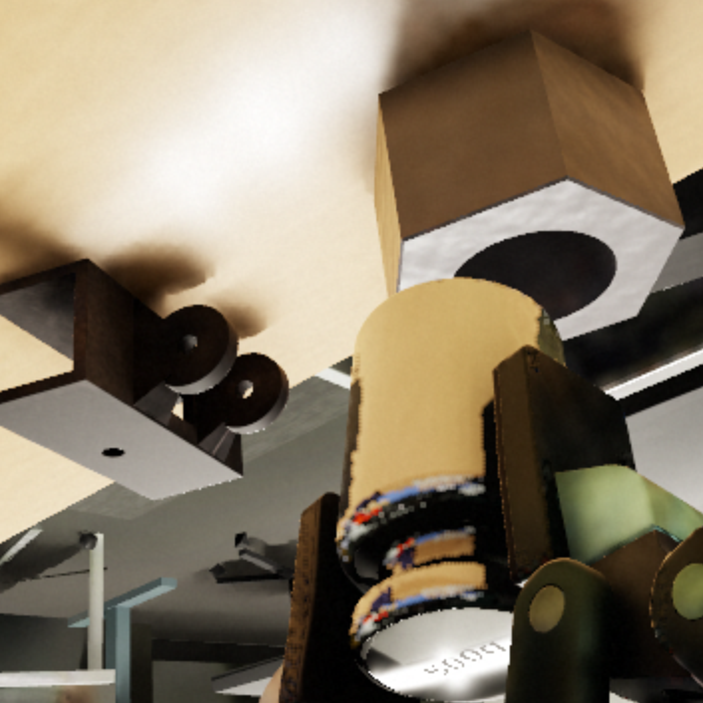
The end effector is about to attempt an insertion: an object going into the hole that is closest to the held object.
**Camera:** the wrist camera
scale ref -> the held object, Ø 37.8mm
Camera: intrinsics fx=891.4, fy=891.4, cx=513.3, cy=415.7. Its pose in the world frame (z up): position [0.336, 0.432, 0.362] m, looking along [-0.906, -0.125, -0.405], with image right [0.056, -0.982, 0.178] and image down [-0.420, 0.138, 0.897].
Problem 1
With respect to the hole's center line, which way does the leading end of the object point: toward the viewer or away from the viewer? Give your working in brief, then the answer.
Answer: If it were straight, the object would be seen about 62° from end-on
It's seen about 44° from end-on
Its back end leans 62 - 44 = 18° toward the viewer, so its leading end points away from the viewer
So: away
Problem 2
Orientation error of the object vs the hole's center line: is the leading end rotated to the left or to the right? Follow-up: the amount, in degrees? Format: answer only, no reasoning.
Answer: 5 degrees right
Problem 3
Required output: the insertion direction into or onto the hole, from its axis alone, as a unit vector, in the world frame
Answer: [0.00, 0.00, -1.00]
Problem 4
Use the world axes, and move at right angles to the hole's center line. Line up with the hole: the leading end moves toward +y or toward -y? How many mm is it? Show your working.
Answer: Move to the right ≈ 17.4 mm, along [0.14, -0.99, 0.00]
Move away from the viewer ≈ 28.8 mm, along [-0.99, -0.14, 0.00]
y: 17.4 × -0.99 + 28.8 × -0.14 = -21.3 mm
So: 21.3 mm -y
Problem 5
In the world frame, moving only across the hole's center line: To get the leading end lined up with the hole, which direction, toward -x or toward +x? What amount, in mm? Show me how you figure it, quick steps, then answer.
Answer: Move to the right ≈ 17.4 mm, along [0.14, -0.99, 0.00]
Move away from the viewer ≈ 28.8 mm, along [-0.99, -0.14, 0.00]
x: 17.4 × 0.14 + 28.8 × -0.99 = -26.1 mm
So: 26.1 mm -x
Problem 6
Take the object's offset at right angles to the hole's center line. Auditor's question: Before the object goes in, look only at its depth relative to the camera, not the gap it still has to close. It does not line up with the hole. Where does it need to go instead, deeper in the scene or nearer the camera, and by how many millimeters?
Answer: Deeper in the scene, 28.8 mm
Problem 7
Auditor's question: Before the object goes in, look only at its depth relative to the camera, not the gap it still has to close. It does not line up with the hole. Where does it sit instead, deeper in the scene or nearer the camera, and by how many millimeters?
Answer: Nearer the camera, 28.8 mm
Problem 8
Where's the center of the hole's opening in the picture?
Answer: [533, 283]
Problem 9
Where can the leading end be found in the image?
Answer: [459, 355]
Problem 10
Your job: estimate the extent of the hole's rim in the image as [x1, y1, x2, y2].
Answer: [448, 230, 617, 327]
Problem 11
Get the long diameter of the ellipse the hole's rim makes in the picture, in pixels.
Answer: 172
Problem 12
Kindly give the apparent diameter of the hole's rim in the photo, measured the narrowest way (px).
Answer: 92
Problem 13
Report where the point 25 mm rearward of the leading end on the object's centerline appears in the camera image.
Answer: [461, 462]
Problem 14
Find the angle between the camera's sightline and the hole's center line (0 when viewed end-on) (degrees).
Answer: 58
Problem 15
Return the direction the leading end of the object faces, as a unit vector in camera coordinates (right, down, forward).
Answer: [-0.05, -0.75, 0.66]
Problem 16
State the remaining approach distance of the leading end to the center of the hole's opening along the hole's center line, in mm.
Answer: 30.0 mm
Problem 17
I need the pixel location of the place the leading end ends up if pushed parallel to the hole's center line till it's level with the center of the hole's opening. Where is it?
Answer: [435, 222]
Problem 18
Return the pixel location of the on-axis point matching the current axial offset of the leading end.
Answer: [559, 401]
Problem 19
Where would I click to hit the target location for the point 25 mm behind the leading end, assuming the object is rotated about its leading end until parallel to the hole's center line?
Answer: [481, 482]
